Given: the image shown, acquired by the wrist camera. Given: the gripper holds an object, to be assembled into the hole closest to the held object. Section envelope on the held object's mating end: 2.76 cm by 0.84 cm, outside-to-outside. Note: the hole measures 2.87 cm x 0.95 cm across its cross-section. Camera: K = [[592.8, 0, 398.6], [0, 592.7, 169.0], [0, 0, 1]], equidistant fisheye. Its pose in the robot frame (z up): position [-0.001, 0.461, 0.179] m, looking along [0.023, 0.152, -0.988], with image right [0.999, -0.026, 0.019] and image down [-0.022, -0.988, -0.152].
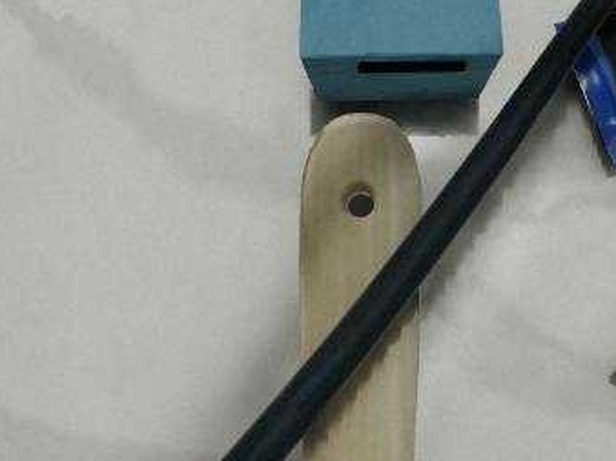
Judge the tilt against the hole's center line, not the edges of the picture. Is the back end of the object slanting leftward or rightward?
It slants leftward.
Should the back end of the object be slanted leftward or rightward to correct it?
It should be slanted rightward.
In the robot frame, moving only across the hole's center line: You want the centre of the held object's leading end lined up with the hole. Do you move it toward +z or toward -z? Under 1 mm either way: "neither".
-z
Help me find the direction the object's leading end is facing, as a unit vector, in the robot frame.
[0.05, 1.00, 0.02]
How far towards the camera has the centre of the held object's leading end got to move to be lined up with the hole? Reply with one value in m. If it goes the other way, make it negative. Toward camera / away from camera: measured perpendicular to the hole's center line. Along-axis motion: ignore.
-0.0121
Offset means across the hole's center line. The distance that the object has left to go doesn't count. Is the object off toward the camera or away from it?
toward
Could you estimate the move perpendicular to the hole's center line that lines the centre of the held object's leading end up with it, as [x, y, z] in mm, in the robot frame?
[12.3, 0.0, -12.0]
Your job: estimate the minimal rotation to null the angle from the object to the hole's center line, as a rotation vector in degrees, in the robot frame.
[-1, 0, 3]
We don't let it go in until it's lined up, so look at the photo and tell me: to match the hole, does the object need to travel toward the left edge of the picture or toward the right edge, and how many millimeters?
Toward the right edge, 12.2 mm
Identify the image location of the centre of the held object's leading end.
(363, 115)
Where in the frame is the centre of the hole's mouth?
(412, 67)
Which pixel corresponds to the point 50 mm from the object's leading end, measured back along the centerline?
(356, 331)
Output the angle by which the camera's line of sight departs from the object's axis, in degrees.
77°
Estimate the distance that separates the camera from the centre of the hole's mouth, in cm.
15.5 cm
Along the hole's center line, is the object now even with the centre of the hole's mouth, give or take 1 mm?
No
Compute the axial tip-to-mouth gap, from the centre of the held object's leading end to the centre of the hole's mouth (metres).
0.0158 m
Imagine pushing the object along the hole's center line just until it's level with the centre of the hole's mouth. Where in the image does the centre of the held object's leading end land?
(363, 52)
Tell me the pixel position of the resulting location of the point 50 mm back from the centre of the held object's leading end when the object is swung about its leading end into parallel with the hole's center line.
(368, 331)
